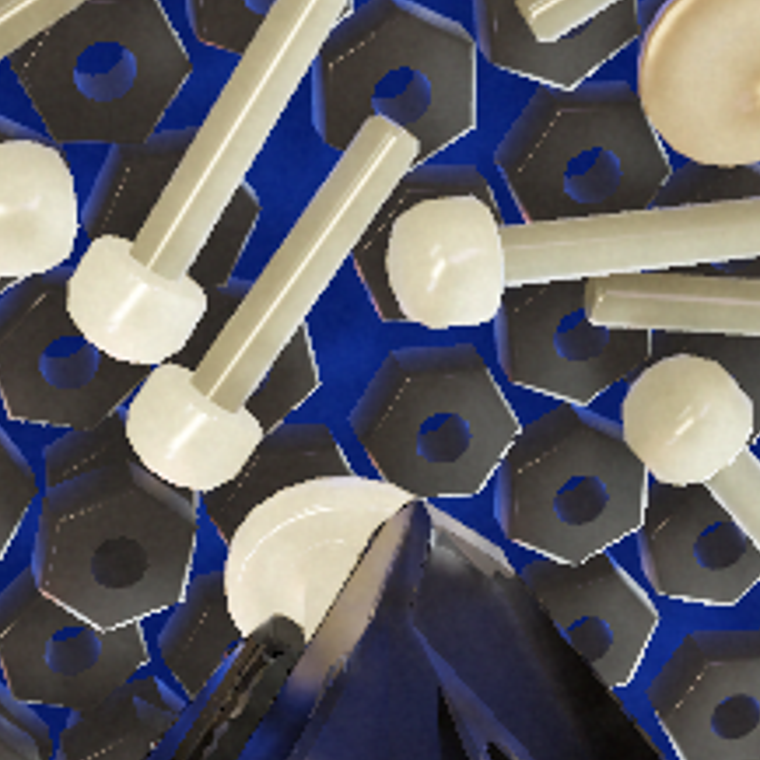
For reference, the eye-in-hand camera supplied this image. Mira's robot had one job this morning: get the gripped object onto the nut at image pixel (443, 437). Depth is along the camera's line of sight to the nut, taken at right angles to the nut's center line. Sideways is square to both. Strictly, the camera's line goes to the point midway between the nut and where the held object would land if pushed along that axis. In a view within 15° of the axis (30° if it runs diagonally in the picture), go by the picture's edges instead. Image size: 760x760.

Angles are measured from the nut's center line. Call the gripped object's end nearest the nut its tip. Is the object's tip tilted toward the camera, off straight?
Yes.
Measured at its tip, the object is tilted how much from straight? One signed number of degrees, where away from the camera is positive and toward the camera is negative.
-4°
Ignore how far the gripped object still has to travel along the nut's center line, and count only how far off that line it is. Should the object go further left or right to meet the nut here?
right
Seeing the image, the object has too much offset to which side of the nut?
The left
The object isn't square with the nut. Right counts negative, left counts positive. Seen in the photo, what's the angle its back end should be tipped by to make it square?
-16°
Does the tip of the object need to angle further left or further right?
Further left
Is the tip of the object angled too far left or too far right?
Too far right
